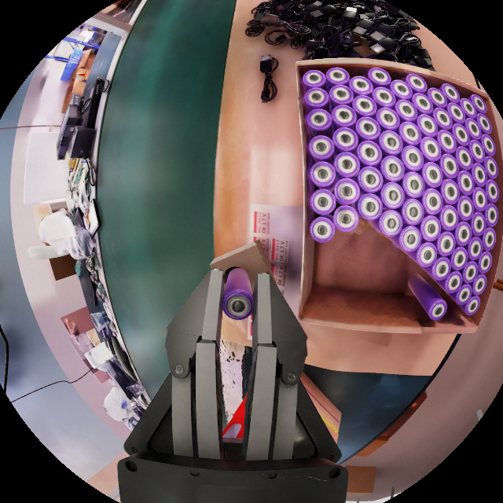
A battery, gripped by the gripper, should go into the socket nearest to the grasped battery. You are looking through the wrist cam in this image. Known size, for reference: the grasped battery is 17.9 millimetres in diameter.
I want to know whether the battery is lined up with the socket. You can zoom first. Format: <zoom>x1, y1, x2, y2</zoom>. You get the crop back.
<zoom>180, 230, 280, 330</zoom>
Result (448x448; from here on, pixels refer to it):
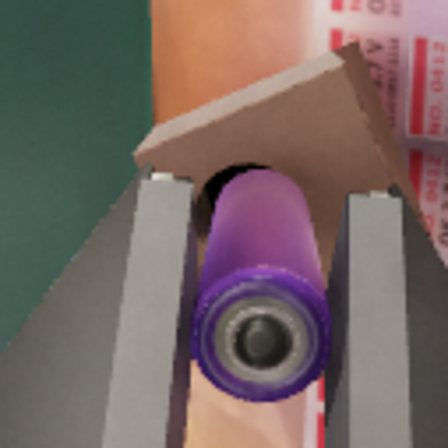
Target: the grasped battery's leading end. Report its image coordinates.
(261, 213)
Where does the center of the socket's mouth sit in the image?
(248, 216)
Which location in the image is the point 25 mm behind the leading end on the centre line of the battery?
(261, 250)
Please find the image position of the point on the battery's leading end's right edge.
(308, 213)
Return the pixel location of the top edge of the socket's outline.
(247, 162)
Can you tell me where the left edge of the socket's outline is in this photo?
(193, 216)
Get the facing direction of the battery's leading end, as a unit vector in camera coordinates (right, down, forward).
[-0.06, -0.11, 0.99]
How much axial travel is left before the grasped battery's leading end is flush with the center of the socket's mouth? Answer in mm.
Hard to tell from nearly end-on: about 0 to 15 mm. A side view would help.
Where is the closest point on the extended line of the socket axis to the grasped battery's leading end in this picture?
(247, 224)
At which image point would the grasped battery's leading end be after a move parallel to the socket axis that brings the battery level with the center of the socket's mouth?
(261, 206)
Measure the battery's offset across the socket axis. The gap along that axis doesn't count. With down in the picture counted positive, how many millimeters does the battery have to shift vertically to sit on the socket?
2.1 mm
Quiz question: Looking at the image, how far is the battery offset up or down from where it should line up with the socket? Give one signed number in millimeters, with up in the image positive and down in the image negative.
+2.1 mm
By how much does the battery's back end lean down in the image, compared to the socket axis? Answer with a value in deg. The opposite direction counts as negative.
-0.6
